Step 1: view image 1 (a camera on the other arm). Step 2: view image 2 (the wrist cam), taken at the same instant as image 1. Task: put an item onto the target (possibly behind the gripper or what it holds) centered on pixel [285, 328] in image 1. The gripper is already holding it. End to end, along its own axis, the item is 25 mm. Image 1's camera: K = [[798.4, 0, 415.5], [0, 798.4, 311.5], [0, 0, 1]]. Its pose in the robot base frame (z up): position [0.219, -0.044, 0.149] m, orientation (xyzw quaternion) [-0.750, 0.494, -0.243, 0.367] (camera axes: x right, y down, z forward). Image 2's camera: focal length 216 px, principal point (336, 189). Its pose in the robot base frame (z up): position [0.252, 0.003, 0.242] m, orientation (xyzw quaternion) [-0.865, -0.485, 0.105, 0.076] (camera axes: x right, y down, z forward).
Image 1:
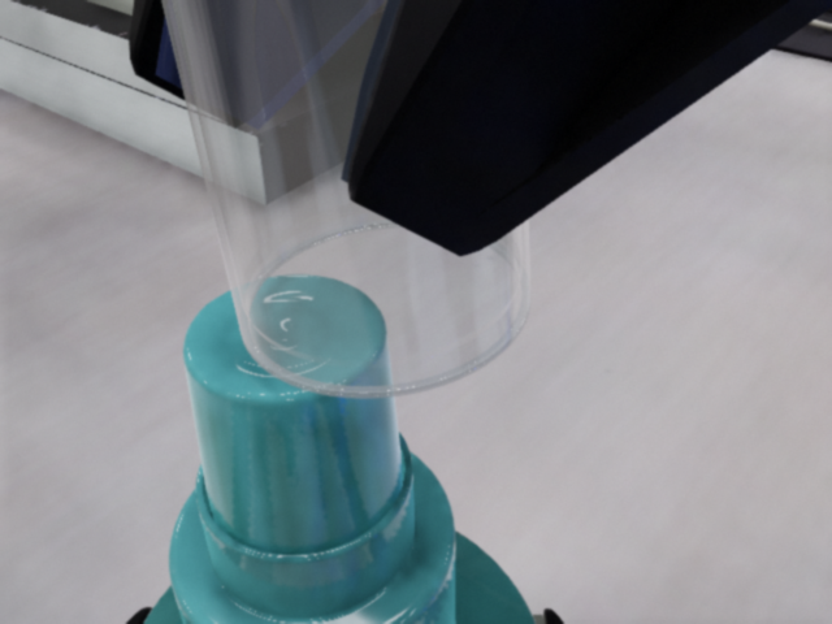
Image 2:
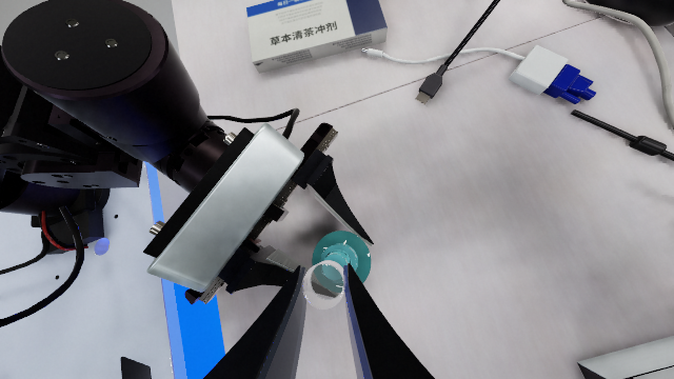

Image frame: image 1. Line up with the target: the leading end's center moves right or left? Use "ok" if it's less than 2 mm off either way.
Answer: Left

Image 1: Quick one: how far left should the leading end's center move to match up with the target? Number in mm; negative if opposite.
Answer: 7.2

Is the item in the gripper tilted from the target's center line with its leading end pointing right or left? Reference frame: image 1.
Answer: Right

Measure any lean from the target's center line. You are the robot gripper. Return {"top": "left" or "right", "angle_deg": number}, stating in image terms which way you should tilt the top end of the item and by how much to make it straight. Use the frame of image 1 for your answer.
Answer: {"top": "right", "angle_deg": 5}

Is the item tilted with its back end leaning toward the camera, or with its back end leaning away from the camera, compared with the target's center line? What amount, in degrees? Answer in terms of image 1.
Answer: 1° away
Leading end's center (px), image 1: (384, 298)
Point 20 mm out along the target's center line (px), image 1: (249, 50)
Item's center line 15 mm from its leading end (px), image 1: (358, 96)
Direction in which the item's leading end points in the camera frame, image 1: [0.08, 0.80, 0.60]
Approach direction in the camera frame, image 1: [0.00, 0.79, 0.61]
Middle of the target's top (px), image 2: (334, 267)
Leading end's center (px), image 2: (328, 279)
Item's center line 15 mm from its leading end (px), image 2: (325, 283)
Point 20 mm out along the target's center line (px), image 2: (329, 272)
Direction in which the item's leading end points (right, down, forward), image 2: [0.05, 0.29, 0.96]
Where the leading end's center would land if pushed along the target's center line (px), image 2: (328, 279)
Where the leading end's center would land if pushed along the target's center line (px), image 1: (385, 318)
